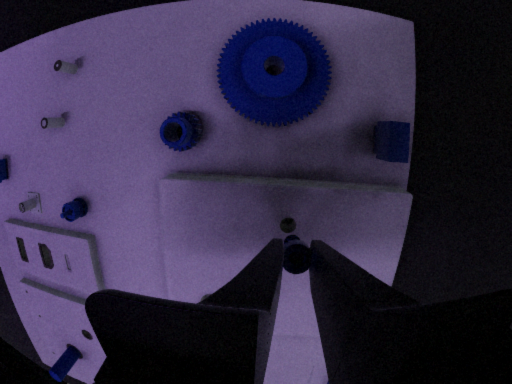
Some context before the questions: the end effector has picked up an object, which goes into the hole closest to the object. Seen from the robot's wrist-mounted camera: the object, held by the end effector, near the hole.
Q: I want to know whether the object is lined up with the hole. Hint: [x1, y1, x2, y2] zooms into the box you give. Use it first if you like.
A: [260, 210, 360, 310]
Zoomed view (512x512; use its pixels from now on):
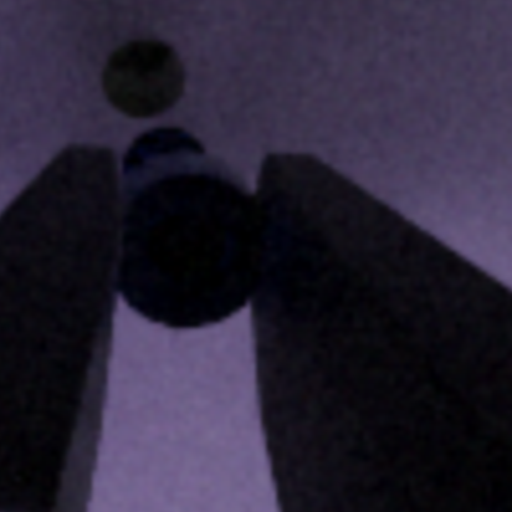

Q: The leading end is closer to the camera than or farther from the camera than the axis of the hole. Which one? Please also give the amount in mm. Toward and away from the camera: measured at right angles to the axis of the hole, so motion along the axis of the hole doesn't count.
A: Farther, 3 mm

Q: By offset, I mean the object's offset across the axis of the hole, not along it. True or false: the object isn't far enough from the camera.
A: False

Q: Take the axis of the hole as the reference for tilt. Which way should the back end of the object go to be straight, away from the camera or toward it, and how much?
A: Away from the camera, 10 degrees.
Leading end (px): (164, 165)
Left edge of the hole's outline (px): (103, 87)
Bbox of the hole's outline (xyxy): [103, 40, 185, 117]
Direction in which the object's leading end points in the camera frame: [0.08, -0.06, 1.00]
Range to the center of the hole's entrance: 14.8 cm
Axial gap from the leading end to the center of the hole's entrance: 17 mm
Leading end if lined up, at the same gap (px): (155, 141)
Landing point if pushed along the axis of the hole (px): (152, 101)
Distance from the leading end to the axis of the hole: 3 mm
